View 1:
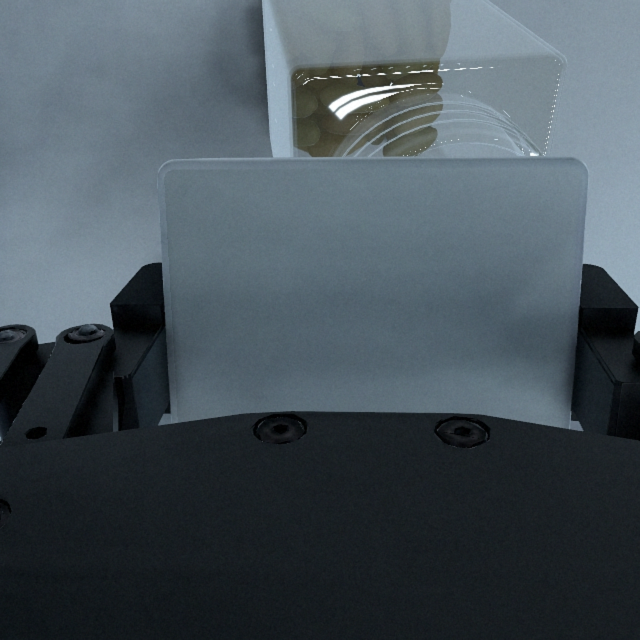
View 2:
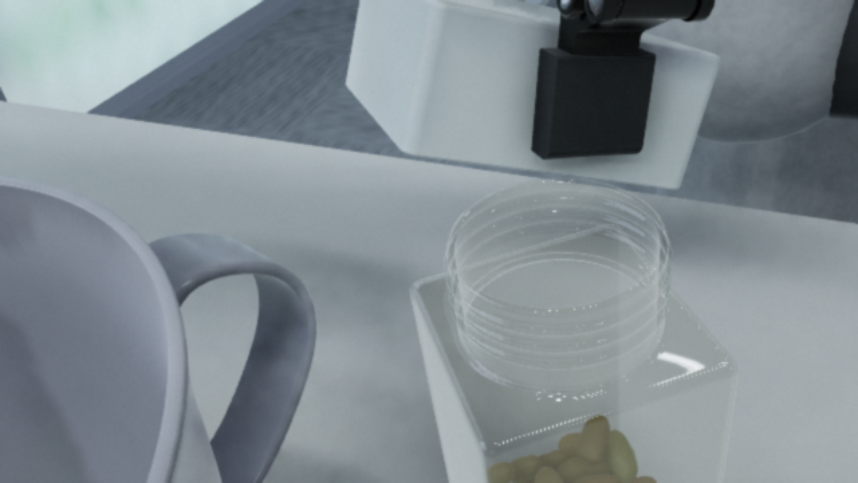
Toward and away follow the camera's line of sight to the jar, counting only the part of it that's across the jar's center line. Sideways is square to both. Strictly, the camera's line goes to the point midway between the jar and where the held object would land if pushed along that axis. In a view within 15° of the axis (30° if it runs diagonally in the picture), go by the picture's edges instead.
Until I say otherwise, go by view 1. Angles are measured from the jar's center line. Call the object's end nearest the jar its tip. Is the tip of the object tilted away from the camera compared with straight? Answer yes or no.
yes

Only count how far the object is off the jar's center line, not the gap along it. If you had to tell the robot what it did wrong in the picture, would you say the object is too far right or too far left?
I'd say it's too far left.
